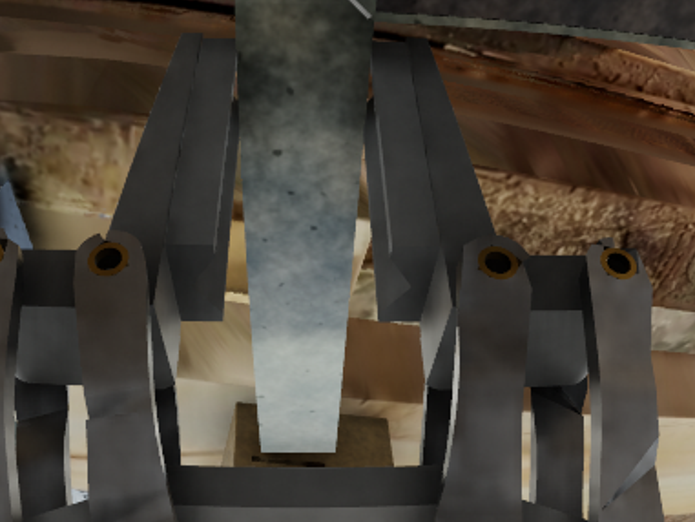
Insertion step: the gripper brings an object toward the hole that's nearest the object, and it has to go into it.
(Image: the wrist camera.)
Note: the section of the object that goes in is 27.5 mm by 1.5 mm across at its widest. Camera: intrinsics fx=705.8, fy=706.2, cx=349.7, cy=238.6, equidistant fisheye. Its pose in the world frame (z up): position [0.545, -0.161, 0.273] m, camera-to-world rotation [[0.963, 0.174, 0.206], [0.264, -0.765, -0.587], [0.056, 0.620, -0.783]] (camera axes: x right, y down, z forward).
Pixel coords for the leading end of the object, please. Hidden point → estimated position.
(298, 451)
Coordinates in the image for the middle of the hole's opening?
(288, 462)
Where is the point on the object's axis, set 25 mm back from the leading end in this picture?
(298, 416)
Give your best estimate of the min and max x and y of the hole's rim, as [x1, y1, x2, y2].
[251, 455, 325, 468]
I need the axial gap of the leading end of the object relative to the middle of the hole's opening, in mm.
9
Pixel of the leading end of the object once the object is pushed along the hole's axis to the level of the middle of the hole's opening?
(293, 463)
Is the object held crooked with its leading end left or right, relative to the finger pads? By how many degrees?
0 degrees
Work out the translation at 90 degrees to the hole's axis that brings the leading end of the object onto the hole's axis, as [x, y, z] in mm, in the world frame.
[-1.9, 0.0, -0.2]
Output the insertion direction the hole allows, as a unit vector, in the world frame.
[0.00, -1.00, 0.00]
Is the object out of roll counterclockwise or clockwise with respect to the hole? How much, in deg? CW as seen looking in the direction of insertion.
1 degree clockwise
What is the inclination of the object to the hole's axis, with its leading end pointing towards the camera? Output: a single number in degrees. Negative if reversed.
-9
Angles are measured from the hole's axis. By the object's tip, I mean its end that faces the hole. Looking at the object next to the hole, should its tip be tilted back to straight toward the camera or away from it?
Its tip should be tilted back toward the camera.
